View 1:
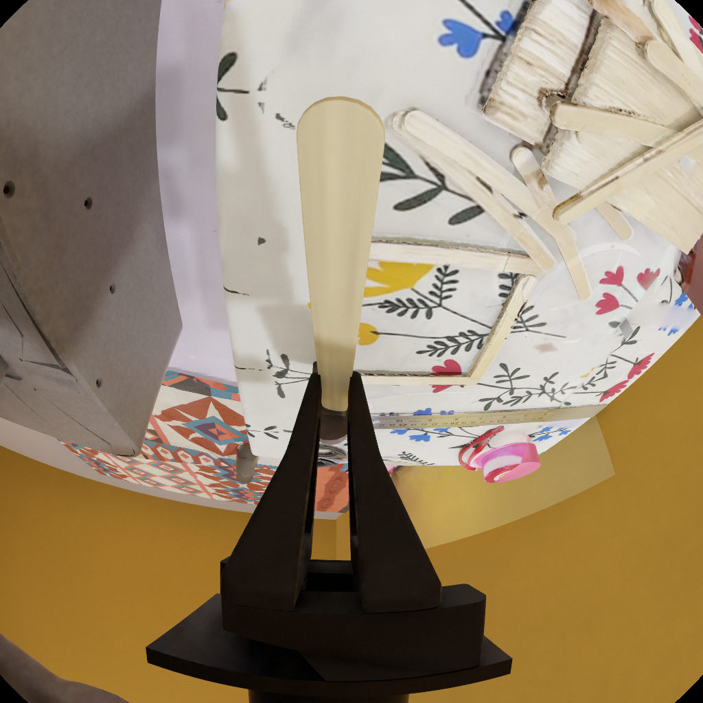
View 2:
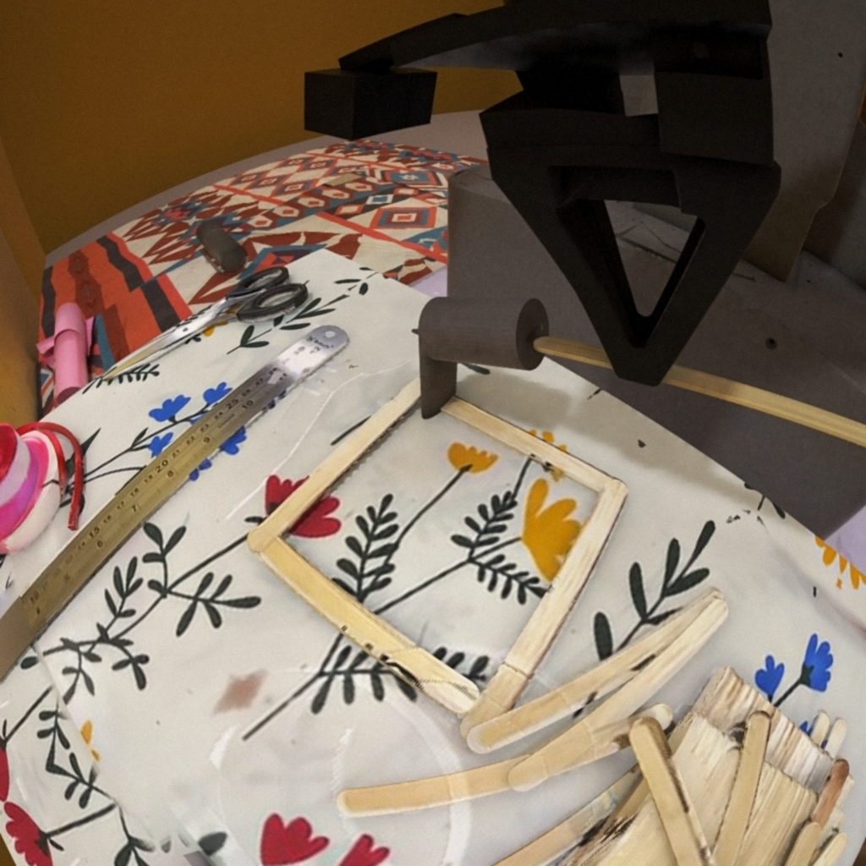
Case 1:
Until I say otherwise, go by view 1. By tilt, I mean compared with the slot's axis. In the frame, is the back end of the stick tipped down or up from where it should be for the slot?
up
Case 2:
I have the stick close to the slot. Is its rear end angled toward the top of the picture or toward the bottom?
Top
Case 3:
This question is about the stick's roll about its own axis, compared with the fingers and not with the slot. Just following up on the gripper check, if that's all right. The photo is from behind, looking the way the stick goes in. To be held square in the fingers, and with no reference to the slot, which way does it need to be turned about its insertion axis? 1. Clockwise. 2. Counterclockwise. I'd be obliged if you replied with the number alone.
2
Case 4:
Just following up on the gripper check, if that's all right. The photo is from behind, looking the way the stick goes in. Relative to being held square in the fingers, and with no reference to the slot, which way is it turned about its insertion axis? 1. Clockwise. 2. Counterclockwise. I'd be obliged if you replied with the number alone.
1
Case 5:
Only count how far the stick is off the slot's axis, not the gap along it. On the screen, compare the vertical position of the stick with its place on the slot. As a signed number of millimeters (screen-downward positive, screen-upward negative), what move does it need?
+1.6 mm
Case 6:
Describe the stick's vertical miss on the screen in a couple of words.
Too far up
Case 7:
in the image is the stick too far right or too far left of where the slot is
too far right
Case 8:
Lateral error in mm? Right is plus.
2.5 mm
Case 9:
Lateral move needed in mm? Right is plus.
-2.5 mm
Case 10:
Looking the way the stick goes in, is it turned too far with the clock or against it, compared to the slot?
With it
